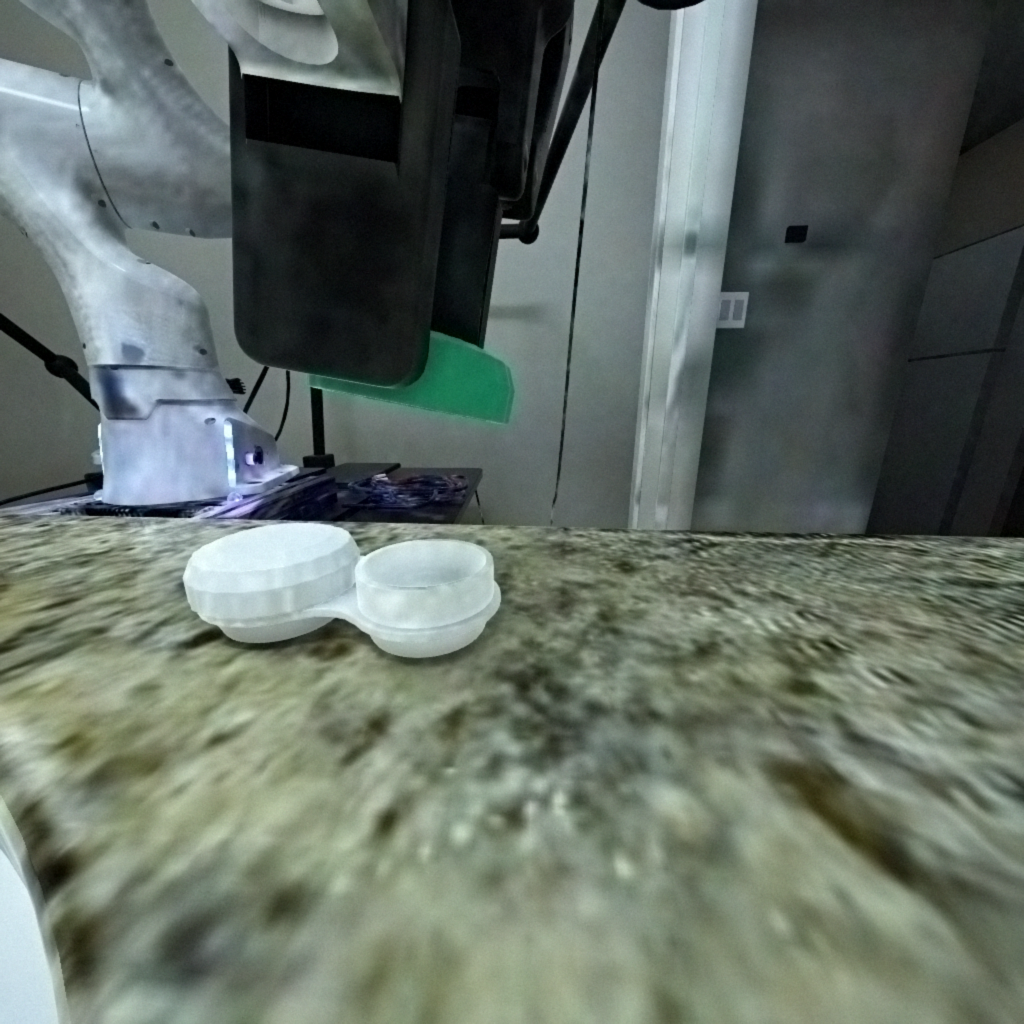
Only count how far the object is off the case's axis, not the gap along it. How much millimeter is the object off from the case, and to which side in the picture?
0.6 mm to the left

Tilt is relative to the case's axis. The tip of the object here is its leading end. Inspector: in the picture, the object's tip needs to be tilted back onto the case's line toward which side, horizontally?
Right

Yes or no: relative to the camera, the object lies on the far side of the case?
No
